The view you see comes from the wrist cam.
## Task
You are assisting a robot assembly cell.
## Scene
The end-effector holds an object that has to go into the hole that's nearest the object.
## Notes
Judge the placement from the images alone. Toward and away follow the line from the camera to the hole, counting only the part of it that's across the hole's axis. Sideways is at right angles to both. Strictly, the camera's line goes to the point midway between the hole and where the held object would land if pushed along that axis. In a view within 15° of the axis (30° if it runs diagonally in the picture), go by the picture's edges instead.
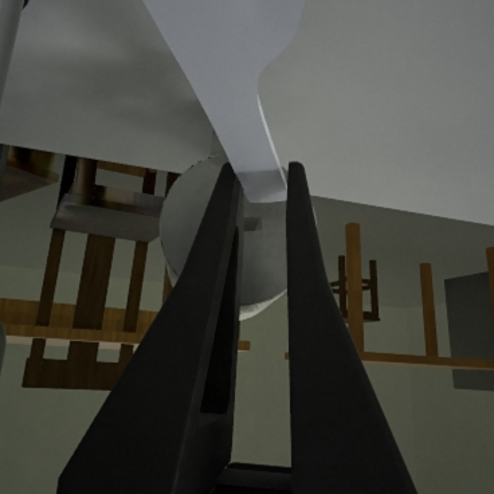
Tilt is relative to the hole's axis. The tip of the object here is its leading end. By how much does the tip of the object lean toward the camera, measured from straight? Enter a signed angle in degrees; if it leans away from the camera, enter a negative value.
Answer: -9°

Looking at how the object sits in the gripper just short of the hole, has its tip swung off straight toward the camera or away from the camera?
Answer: Its tip has swung 9° away from the camera.

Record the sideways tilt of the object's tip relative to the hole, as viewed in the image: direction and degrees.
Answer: Right, 9°

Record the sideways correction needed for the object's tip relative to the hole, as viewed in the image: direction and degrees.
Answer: Left, 9°

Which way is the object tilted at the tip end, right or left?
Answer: Right

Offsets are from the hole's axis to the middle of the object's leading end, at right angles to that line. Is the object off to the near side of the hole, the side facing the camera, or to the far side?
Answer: far

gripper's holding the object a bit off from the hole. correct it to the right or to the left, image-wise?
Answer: to the left

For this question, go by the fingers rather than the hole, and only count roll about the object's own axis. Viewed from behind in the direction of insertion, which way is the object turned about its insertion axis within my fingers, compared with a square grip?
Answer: Anticlockwise

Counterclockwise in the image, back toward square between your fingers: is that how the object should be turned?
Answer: No
